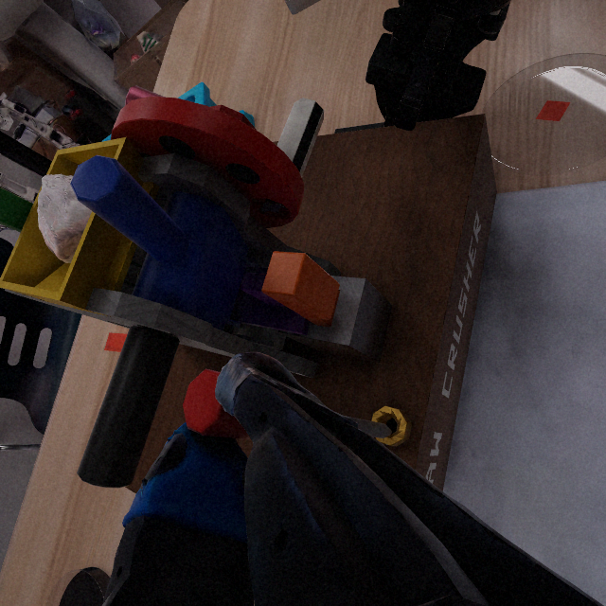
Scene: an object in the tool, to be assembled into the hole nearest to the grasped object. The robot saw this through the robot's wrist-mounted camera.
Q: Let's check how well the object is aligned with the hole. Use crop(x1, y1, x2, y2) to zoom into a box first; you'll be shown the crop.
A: crop(330, 400, 430, 500)
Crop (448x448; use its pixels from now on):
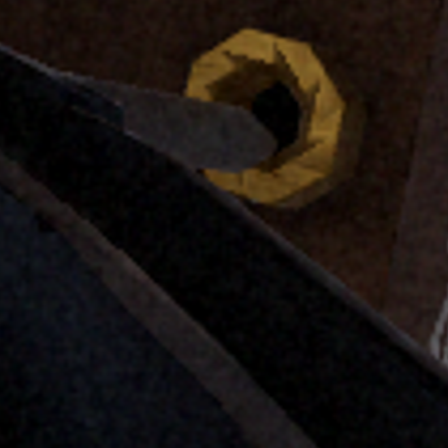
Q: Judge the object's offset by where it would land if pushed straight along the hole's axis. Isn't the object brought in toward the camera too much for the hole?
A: Yes
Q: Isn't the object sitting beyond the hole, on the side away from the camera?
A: No
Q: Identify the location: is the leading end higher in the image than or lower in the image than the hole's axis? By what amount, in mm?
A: lower, 2.6 mm
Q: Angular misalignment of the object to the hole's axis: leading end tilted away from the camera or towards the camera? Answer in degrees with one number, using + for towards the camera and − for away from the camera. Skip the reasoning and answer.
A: +9
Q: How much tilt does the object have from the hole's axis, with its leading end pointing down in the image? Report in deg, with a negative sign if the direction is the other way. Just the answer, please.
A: +1
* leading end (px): (267, 144)
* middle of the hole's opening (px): (259, 115)
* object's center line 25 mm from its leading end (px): (135, 122)
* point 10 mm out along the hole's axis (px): (226, 109)
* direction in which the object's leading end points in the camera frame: [0.61, 0.31, 0.73]
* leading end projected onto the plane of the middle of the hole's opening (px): (275, 145)
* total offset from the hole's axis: 3.2 mm
